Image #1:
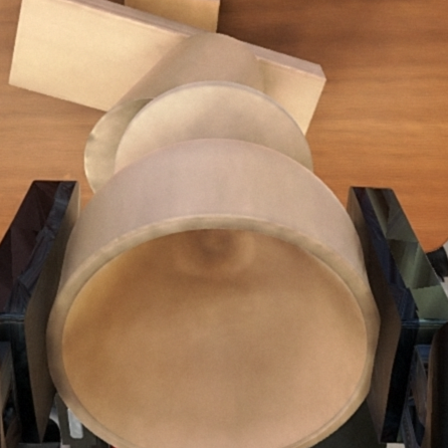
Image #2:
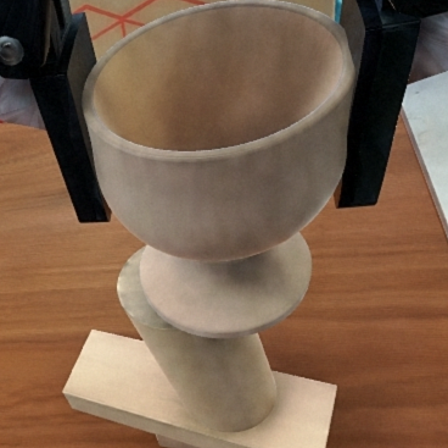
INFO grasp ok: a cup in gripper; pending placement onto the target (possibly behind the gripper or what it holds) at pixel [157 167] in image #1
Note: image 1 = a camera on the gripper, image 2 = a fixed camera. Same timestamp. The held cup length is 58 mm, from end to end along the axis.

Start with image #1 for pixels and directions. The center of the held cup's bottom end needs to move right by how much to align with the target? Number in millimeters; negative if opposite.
-12.1
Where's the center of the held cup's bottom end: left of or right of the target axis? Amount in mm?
right, 12.1 mm
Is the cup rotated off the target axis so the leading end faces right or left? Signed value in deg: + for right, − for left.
-1.2
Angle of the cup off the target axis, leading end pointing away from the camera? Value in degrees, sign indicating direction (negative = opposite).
-1.0
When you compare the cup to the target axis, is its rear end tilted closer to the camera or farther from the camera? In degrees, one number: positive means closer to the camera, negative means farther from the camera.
-1.0
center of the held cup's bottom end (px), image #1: (214, 170)
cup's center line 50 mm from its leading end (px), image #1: (216, 324)
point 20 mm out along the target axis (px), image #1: (148, 213)
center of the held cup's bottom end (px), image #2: (222, 272)
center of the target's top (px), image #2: (174, 279)
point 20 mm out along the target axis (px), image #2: (164, 227)
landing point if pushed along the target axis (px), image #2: (222, 276)
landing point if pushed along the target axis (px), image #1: (214, 167)
